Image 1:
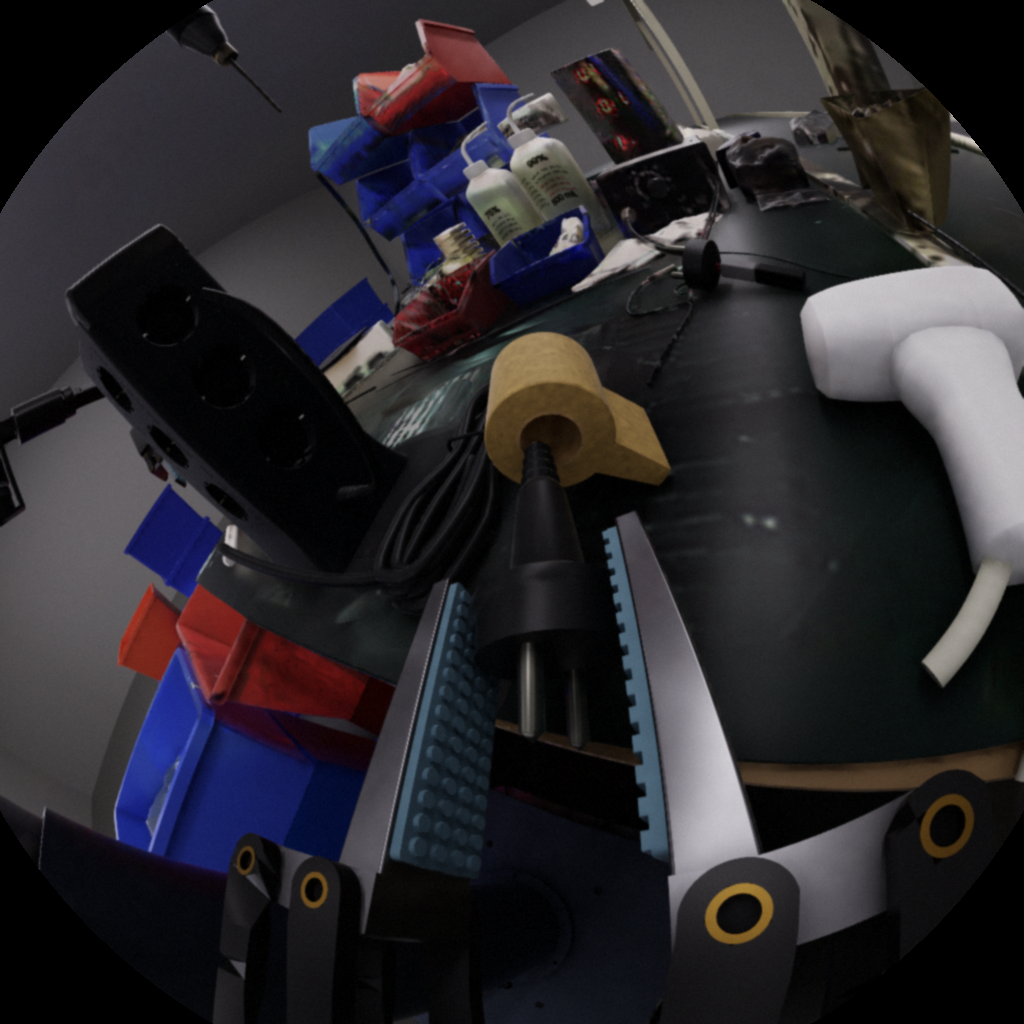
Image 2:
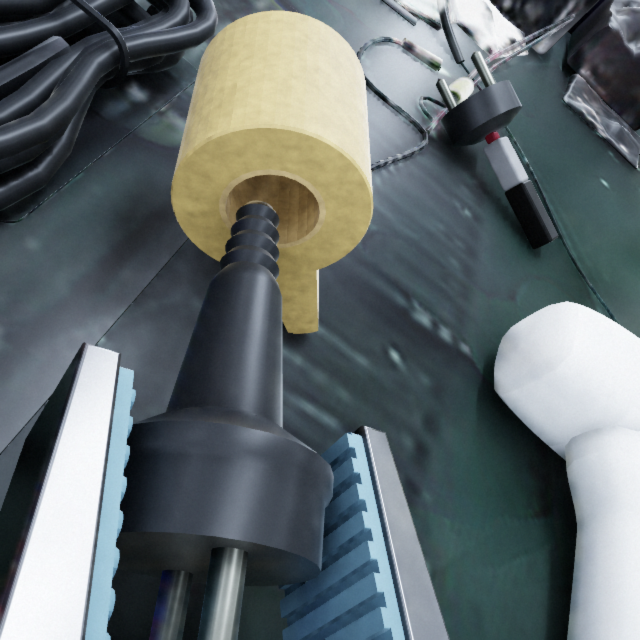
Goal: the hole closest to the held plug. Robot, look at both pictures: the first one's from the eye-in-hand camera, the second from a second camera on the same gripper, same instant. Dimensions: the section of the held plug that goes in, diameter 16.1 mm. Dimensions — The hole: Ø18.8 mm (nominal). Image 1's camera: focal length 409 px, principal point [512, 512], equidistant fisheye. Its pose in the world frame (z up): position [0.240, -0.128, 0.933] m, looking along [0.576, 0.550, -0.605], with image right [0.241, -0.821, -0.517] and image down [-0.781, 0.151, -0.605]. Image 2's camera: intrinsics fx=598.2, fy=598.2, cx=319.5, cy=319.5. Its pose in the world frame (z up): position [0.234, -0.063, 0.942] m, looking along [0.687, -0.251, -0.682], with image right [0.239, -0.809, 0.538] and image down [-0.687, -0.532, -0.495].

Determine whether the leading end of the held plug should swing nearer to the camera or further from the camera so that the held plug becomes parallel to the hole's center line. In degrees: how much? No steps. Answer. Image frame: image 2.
further, 3.3°
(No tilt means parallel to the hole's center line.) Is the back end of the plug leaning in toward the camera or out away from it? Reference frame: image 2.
away
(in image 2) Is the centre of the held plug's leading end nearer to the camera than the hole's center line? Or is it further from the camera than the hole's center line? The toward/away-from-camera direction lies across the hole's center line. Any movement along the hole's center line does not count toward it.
nearer
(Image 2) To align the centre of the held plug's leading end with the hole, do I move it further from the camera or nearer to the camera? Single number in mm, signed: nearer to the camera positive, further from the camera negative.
-3
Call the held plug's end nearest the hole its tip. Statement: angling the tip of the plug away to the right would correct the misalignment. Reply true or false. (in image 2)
false
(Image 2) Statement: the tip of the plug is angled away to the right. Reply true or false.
true
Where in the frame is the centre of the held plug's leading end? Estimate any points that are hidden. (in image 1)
[537, 446]
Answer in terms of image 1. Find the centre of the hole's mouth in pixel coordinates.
[550, 440]
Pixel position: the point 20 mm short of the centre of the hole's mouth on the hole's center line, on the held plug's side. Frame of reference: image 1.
[555, 484]
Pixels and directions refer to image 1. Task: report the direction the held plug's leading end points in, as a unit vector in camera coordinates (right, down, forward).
[-0.01, -0.76, 0.65]
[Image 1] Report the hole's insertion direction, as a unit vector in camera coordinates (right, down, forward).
[0.01, -0.71, 0.70]
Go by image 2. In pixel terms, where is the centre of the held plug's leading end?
[259, 207]
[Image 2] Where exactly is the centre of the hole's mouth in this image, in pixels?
[272, 211]
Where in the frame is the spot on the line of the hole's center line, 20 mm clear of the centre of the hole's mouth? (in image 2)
[266, 288]
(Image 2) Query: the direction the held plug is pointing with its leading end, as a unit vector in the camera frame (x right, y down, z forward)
[0.06, -0.83, 0.55]
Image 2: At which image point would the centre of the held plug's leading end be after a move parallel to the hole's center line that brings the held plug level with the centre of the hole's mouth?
[260, 198]
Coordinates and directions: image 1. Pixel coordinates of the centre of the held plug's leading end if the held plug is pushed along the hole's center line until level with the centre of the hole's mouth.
[537, 441]
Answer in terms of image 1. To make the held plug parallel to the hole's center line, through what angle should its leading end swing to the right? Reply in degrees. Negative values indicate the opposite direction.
0.7
